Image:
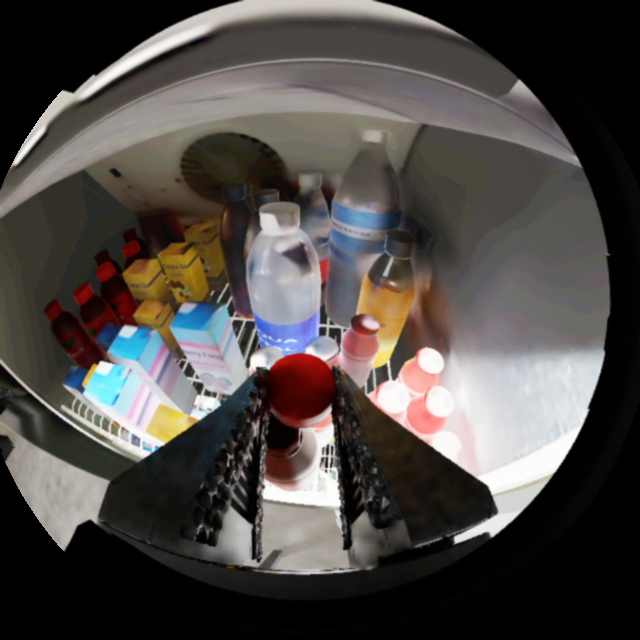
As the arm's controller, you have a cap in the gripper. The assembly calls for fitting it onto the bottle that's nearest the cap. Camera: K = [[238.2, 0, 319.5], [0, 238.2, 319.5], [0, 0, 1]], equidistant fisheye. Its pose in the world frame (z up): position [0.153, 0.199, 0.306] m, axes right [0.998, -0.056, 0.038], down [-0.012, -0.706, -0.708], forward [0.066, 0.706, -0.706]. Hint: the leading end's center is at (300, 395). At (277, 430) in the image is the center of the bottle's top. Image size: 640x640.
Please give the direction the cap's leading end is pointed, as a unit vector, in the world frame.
[0.00, 0.18, -0.98]
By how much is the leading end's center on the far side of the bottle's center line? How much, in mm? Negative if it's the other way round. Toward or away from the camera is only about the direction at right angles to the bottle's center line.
6
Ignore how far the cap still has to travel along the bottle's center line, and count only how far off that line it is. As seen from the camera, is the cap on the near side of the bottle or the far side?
far
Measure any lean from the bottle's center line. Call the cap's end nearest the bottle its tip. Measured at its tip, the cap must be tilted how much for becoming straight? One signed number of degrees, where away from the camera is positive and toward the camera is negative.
-10°
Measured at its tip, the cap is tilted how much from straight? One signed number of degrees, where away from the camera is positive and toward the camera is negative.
+10°
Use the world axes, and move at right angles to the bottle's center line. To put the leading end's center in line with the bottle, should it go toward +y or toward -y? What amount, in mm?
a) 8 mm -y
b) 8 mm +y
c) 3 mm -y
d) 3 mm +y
a
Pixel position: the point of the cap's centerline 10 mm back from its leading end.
(300, 388)
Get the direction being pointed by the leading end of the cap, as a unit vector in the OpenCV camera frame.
[-0.05, 0.57, 0.82]
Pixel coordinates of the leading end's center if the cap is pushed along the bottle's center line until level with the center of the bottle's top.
(302, 416)
